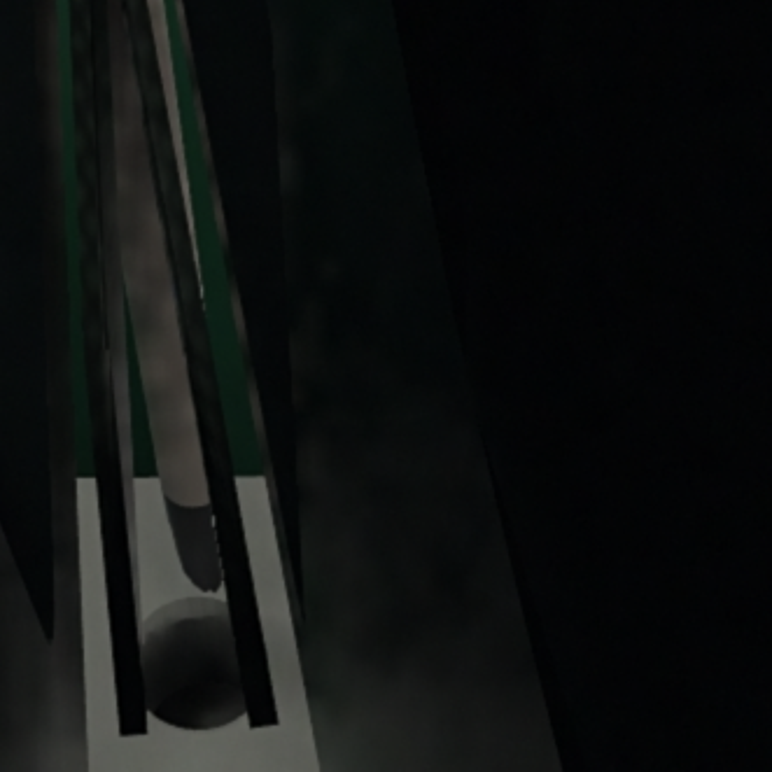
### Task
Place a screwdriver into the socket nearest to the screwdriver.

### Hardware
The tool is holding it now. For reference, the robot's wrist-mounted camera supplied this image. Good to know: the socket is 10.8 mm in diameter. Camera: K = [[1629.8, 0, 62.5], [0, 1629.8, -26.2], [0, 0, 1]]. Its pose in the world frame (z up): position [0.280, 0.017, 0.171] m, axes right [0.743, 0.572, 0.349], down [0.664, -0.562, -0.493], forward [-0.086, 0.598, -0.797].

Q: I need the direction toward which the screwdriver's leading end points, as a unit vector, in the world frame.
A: [0.58, -0.01, -0.82]

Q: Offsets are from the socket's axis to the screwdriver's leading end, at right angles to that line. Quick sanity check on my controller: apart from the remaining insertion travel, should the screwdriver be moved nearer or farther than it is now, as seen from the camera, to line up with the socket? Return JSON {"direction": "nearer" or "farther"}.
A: {"direction": "nearer"}

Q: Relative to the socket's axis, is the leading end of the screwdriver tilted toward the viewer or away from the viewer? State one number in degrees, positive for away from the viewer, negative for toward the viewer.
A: -0.9

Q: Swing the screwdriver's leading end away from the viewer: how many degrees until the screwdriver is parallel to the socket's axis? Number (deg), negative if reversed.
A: 0.9

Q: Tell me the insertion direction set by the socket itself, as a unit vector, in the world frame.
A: [0.56, 0.00, -0.83]

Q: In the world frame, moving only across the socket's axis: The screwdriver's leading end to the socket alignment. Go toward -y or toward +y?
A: -y

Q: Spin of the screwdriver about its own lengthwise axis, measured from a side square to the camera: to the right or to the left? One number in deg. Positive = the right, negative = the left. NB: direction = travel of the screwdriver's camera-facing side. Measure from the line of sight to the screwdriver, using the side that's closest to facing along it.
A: -8.2

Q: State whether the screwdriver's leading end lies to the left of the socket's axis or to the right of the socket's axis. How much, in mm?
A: right, 2 mm

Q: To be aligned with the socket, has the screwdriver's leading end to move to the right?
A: no
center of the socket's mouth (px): (197, 661)
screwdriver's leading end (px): (210, 586)
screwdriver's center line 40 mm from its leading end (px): (155, 222)
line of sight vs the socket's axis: 29.0 degrees
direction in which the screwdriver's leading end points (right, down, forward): [0.14, 0.79, 0.60]
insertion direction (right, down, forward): [0.13, 0.78, 0.61]
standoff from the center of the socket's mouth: 4 mm
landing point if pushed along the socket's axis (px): (214, 617)
